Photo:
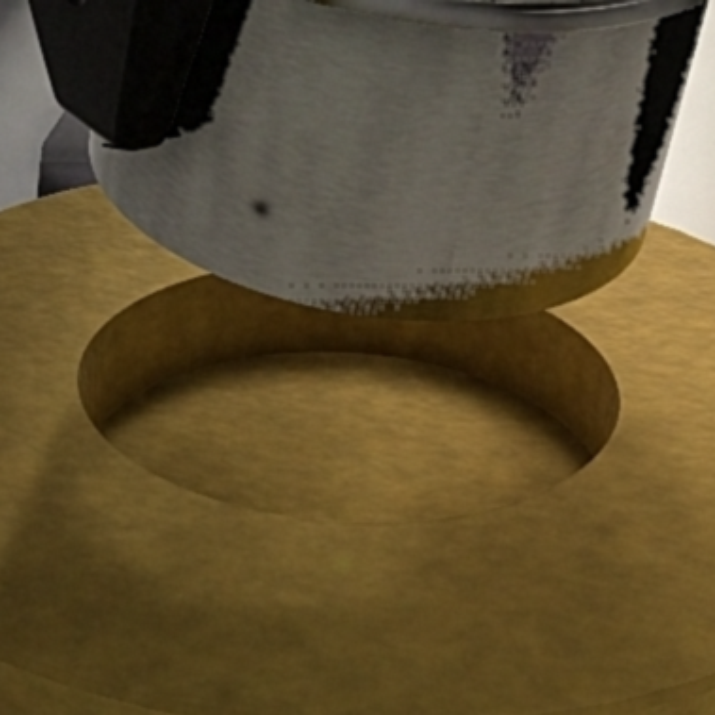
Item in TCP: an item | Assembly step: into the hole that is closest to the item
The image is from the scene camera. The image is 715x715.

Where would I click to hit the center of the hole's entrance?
[347, 376]
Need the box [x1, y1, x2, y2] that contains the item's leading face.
[90, 46, 645, 321]
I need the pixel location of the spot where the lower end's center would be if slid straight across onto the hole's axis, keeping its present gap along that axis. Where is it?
[358, 168]
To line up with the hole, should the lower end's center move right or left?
left
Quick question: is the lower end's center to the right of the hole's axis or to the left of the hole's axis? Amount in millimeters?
right, 1.1 mm
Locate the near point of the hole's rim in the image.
[338, 521]
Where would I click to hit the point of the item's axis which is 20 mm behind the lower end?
[396, 10]
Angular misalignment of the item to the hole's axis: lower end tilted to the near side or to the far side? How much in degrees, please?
far side, 5 deg
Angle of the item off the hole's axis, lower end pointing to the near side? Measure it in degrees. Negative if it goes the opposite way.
-5
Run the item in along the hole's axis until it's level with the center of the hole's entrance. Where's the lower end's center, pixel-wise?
[356, 375]
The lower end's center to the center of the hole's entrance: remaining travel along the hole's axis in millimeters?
27.6 mm
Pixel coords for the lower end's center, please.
[368, 168]
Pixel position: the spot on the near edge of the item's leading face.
[358, 315]
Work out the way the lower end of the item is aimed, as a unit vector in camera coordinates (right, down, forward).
[-0.12, 0.82, 0.56]
